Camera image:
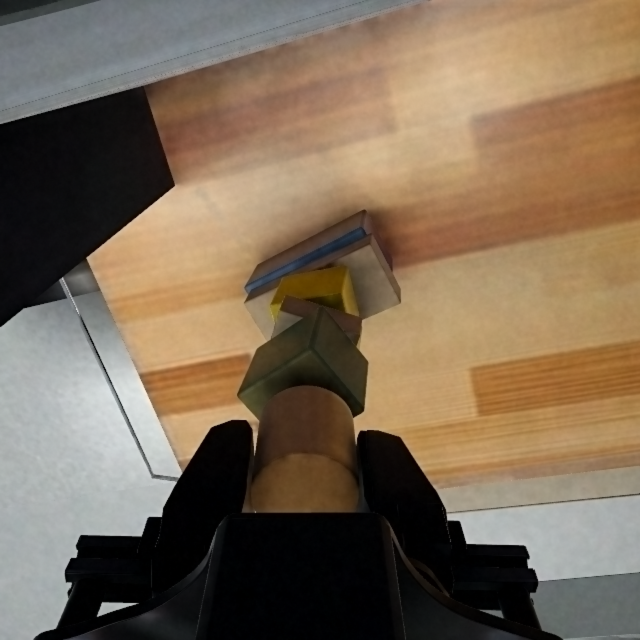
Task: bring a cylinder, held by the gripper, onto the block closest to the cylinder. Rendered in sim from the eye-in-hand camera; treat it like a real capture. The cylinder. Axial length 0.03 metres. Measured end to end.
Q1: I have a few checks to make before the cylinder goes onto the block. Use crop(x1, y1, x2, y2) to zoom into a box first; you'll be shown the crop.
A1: crop(180, 250, 450, 520)
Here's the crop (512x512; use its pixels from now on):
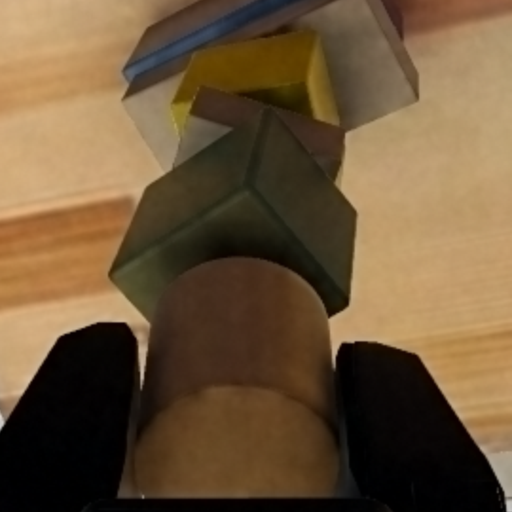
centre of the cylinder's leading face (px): [240, 330]
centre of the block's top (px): [226, 292]
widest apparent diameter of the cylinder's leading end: 178 px
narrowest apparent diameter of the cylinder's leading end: 146 px
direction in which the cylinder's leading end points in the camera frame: [-0.01, -0.45, 0.89]
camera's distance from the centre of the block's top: 19.3 cm
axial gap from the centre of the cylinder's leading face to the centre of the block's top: 7 mm
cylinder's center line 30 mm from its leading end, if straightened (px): [210, 461]
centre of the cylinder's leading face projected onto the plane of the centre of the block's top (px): [245, 305]

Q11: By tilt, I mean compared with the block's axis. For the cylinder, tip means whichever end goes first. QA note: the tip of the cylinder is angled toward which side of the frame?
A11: Left

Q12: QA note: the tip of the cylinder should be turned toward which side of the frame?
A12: Right

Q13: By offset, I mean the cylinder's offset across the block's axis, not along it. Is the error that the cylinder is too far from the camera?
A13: Yes

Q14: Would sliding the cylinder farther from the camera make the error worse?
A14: Yes

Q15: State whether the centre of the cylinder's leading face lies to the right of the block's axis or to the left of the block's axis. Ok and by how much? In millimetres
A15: right, 3 mm

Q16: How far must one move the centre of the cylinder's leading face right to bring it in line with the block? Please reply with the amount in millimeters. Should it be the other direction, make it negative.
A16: -3
